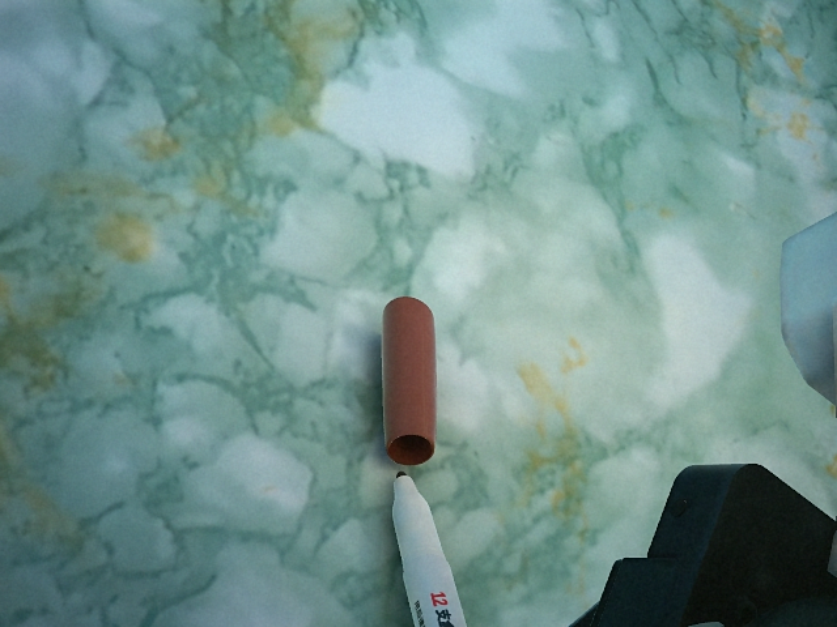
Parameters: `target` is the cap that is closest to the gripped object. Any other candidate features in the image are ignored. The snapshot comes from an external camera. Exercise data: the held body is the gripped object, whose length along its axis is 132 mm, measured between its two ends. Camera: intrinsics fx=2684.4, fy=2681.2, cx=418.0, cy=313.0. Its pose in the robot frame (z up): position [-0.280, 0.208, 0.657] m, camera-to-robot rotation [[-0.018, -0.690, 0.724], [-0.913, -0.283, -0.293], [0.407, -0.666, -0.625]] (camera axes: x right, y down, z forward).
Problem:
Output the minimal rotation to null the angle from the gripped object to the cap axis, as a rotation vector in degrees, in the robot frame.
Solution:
[0, -11, -5]

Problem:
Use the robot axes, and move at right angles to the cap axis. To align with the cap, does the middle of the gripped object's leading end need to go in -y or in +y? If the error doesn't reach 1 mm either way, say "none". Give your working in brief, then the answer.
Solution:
Move right ≈ 2.2 mm, along [0.00, -0.91, 0.41]
Move away from the camera ≈ -4.4 mm, along [0.01, -0.41, -0.91]
y: 2.2 × -0.91 + -4.4 × -0.41 = -0.2 mm
=> none

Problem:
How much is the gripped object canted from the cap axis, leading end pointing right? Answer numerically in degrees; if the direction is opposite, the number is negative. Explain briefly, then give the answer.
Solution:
Leading end at (400, 472)
30 mm back along its center line: (424, 563)
If it were straight, that would be at (401, 578)
The difference has a component of 22.7 px right
At about 4.81 px/mm, that's 22.7 / 4.81 = 4.7 mm
Its tail end leans asin(4.7 / 30) = 9° that way, so its leading end points left
=> -9

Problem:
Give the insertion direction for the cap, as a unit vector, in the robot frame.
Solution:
[1.00, 0.00, 0.01]

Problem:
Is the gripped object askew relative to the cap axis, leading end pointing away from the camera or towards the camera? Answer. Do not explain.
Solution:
Away

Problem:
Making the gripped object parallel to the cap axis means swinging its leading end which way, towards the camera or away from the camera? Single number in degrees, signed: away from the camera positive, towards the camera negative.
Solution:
-8

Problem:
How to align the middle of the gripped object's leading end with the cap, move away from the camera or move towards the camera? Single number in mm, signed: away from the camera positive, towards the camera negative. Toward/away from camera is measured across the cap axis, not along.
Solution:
-4.4

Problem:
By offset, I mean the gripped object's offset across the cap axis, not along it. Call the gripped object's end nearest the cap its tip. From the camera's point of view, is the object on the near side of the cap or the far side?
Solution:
The far side.
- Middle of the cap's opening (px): (410, 449)
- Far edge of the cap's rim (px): (410, 464)
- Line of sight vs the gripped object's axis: 41°
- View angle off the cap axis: 47°
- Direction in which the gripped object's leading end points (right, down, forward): [-0.17, -0.58, 0.79]
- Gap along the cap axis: 2.5 mm
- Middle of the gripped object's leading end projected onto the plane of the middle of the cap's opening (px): (400, 463)
